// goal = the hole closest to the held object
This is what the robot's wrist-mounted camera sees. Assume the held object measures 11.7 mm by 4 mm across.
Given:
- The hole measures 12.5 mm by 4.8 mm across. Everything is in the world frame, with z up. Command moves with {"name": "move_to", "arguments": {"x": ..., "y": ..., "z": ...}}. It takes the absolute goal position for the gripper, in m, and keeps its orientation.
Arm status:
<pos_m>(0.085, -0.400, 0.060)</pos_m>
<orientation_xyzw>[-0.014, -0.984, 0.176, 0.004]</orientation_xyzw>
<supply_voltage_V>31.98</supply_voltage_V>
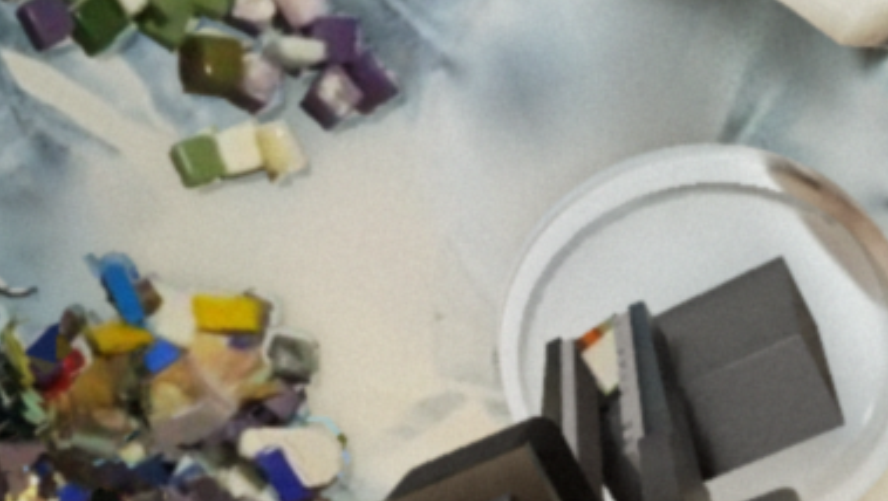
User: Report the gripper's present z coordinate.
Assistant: 0.060
